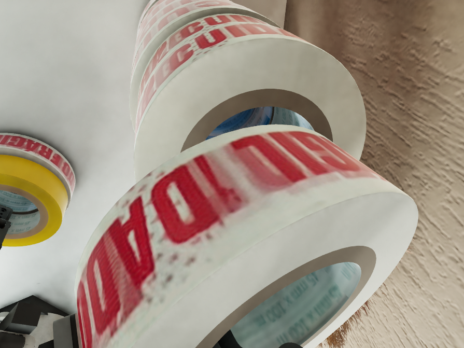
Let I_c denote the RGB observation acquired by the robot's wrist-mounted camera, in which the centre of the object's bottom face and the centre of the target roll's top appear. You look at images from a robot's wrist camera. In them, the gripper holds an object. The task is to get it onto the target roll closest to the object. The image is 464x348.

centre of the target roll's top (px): (259, 170)
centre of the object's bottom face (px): (236, 253)
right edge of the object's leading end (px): (345, 181)
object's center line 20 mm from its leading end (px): (256, 285)
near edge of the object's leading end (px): (181, 150)
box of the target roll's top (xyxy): [133, 37, 366, 249]
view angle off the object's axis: 58.8°
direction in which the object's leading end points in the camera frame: [-0.49, -0.60, 0.63]
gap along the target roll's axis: 44.1 mm
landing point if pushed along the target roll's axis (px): (219, 198)
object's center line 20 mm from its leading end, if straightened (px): (247, 287)
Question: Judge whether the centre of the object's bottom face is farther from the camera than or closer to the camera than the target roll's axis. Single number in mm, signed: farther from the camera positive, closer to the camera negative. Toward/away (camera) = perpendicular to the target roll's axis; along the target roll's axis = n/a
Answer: 8.7
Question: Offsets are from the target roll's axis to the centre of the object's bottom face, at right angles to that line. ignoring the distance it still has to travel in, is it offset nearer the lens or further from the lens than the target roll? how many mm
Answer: further from the lens, 8.7 mm
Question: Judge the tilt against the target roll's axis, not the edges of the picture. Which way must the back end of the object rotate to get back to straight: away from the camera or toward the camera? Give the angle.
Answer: Toward the camera, 6.9°
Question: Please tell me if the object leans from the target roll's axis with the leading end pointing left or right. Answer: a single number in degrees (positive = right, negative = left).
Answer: -12.7
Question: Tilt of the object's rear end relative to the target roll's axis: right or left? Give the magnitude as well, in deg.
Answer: 12.7° right
